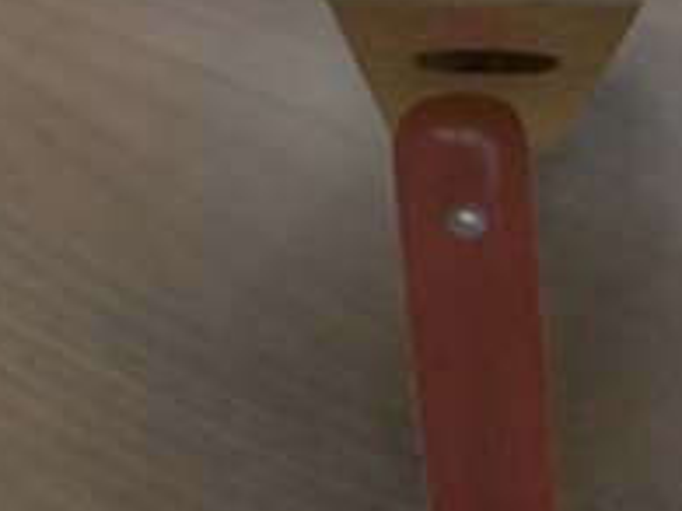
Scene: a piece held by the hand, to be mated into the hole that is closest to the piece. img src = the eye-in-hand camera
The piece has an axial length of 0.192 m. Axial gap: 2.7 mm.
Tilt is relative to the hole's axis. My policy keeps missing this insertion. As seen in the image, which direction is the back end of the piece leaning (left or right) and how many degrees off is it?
Right, 5.9 degrees
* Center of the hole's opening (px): (486, 62)
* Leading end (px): (456, 93)
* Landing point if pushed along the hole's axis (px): (456, 72)
